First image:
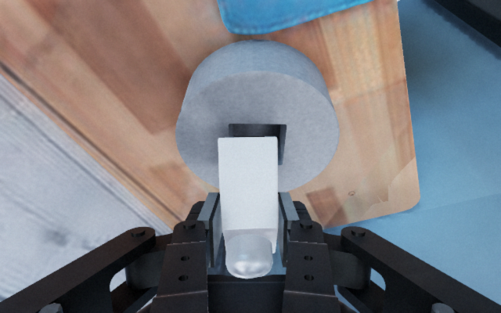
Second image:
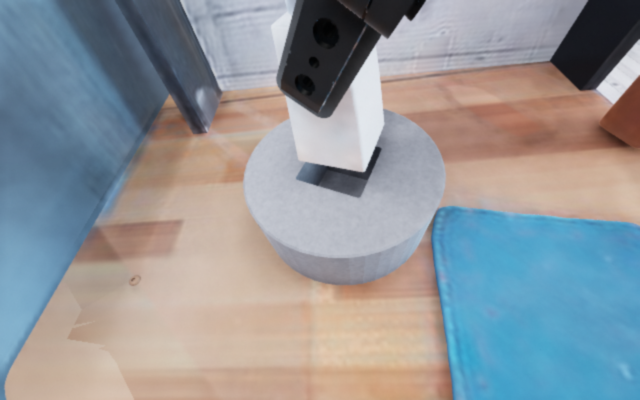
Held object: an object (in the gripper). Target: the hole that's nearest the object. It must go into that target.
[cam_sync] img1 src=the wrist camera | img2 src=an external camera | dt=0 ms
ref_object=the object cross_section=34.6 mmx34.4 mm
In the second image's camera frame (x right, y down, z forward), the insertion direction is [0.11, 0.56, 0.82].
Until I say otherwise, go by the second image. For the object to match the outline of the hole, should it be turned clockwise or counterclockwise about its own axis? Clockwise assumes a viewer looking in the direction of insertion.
Clockwise
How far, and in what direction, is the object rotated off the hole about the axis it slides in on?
2 degrees counterclockwise
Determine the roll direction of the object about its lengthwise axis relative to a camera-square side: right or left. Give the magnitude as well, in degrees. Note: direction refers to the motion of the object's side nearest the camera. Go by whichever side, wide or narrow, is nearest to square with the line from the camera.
25° left
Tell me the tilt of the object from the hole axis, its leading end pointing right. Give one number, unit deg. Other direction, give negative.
4
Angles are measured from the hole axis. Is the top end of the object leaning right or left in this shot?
Left.
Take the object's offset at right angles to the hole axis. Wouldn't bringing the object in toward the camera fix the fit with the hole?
Yes
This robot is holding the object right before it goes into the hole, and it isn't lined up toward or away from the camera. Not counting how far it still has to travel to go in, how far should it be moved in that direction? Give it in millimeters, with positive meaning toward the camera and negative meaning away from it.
+5.0 mm
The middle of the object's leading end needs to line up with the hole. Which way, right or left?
Left
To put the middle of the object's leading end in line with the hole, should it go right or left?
Left
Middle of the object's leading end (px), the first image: (248, 156)
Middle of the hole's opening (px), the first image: (257, 145)
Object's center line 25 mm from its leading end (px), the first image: (248, 189)
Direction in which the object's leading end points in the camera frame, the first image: [0.00, -0.74, 0.67]
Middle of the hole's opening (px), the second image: (339, 163)
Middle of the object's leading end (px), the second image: (342, 142)
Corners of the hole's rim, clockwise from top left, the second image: (322, 134), (382, 147), (360, 198), (294, 179)
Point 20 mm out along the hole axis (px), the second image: (337, 133)
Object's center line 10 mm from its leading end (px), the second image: (339, 126)
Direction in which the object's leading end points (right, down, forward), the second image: [0.18, 0.57, 0.80]
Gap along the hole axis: 9.6 mm
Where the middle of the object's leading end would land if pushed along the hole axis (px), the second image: (342, 156)
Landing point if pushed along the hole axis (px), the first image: (248, 146)
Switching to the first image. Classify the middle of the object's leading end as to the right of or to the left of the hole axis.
Left
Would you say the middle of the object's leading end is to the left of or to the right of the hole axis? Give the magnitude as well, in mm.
5.4 mm left
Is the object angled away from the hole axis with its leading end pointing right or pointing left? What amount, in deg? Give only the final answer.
1° left
